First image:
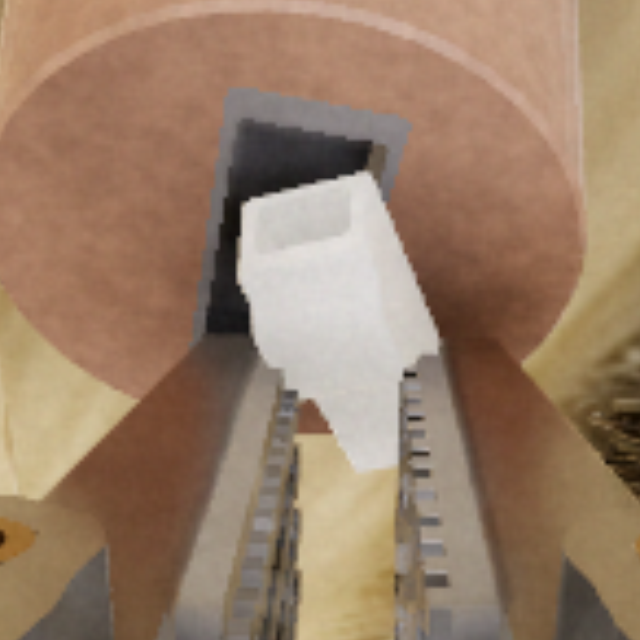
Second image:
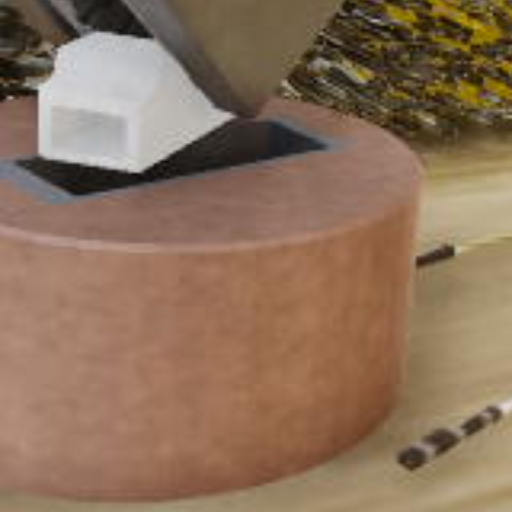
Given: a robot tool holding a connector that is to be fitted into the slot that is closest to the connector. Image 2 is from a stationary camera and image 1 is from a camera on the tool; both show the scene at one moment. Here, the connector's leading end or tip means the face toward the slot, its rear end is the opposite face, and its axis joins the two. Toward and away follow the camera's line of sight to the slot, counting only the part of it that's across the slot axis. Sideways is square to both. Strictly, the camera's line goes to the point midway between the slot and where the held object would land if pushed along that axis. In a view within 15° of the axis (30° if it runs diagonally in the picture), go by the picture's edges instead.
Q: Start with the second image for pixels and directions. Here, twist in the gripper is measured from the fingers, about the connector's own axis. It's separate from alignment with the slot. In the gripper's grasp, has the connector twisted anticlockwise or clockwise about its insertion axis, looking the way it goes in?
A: Anticlockwise
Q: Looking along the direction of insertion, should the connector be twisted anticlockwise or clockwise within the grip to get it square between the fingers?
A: clockwise
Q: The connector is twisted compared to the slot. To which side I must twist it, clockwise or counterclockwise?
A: Clockwise
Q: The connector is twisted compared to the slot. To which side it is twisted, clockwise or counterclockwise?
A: Counterclockwise
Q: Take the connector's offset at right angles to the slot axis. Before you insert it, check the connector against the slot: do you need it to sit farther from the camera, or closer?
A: Closer
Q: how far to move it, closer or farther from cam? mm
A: closer, 6.7 mm
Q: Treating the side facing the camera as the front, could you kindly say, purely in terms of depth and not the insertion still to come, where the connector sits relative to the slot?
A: Behind it
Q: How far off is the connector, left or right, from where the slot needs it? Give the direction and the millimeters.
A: 2.0 mm left
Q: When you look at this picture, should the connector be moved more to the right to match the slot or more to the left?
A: right
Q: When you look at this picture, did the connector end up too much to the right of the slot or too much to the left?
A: left
